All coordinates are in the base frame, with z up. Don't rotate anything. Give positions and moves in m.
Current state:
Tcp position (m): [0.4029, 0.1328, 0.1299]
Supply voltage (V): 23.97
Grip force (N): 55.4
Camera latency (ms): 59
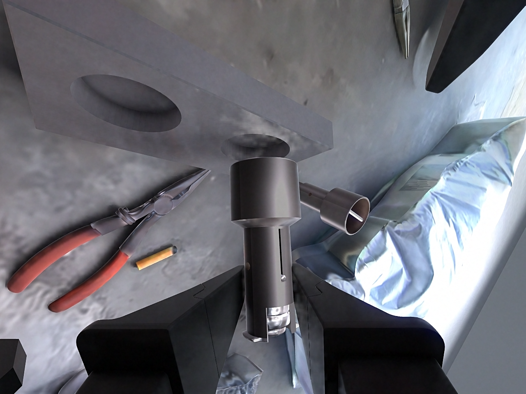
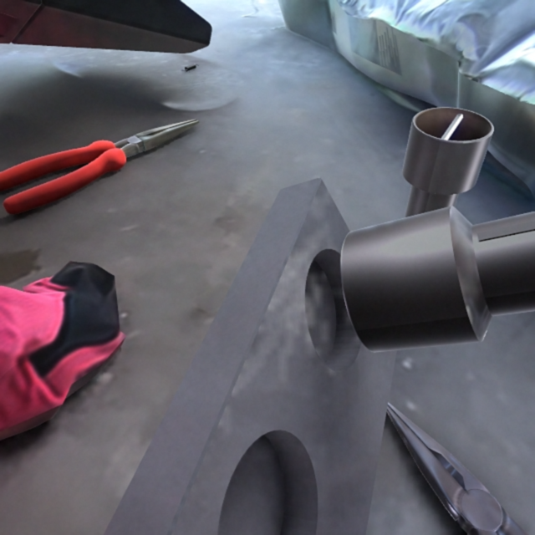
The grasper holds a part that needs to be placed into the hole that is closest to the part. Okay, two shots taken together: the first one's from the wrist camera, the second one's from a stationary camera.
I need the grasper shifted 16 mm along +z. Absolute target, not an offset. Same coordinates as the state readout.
[0.4029, 0.1328, 0.1459]
